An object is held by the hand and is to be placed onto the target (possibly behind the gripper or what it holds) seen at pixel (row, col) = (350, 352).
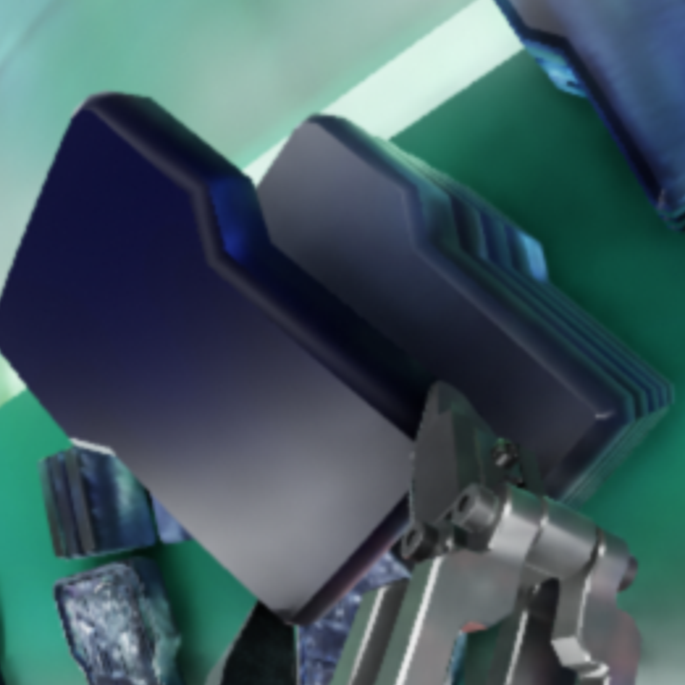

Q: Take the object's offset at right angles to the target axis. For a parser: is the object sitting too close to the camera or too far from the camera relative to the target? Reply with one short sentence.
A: It is too far from the camera.

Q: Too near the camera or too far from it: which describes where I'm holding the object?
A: Too far from it.

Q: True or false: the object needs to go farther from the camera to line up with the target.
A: False

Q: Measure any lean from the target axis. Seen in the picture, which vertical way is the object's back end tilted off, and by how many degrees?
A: Down, 14°

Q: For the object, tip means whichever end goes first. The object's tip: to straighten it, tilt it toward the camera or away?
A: Toward, by 8°.

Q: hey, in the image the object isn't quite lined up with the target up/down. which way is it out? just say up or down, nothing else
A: down

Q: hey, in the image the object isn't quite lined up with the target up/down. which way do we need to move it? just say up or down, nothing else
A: up
